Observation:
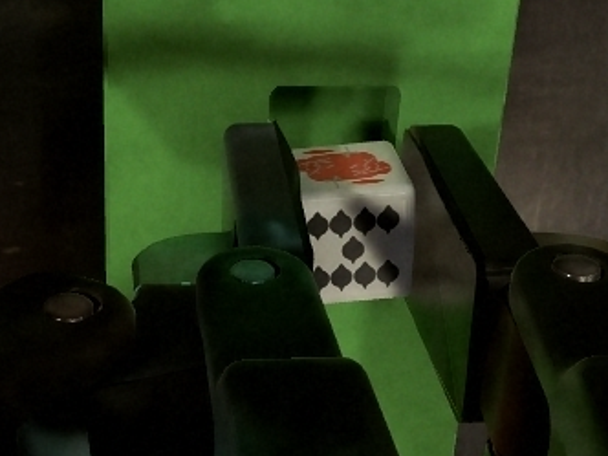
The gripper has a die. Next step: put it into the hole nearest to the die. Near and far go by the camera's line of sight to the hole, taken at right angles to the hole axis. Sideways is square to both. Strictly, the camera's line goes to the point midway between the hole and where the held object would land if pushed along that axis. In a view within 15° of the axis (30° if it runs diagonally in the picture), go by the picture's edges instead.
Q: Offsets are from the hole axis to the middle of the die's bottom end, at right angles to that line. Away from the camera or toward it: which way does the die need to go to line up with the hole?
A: toward
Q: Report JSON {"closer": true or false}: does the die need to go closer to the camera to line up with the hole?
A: {"closer": true}
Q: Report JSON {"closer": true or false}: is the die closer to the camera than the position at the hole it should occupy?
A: {"closer": false}
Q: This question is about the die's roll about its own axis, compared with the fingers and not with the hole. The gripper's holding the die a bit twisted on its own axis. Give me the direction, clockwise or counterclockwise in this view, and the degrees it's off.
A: Counterclockwise, 6°
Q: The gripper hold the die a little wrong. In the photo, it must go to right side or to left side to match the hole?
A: Right side
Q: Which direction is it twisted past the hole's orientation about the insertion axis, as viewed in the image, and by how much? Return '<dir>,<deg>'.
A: counterclockwise,5
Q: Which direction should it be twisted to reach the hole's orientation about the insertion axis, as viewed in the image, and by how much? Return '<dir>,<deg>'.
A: clockwise,5
